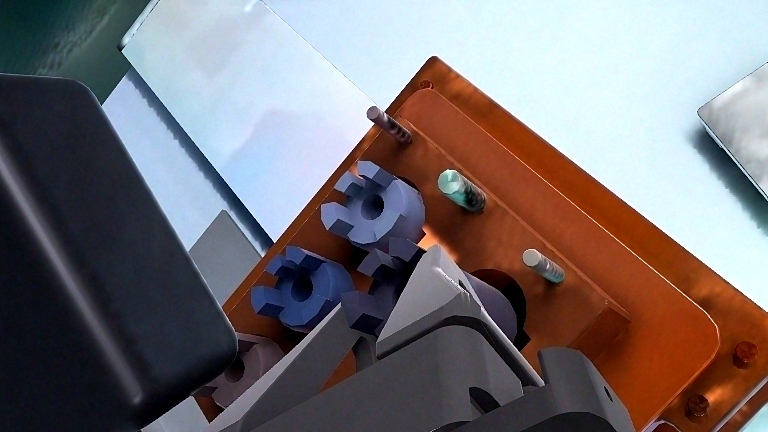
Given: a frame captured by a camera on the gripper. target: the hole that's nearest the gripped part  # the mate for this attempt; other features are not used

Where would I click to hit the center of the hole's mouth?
[490, 313]

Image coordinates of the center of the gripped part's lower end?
[477, 328]

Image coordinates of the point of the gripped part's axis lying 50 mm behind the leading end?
[407, 299]

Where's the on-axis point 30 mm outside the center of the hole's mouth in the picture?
[453, 299]

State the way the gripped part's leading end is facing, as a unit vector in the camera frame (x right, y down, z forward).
[0.50, 0.29, 0.81]

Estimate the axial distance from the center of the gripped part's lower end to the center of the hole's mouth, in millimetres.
2 mm

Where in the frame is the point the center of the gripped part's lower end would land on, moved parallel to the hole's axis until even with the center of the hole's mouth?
[479, 329]

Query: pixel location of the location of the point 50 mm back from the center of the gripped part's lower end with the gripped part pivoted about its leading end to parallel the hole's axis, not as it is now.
[408, 304]

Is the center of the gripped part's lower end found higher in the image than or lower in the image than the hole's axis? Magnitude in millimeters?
lower, 6 mm

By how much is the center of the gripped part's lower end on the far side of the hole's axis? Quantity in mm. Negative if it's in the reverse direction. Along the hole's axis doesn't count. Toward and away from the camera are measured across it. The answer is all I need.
+2

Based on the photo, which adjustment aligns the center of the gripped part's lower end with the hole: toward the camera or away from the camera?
toward

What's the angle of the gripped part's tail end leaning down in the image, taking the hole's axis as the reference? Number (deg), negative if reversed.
-1

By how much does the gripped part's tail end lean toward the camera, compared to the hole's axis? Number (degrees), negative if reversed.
-1

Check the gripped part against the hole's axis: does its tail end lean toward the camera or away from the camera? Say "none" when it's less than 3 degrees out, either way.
none
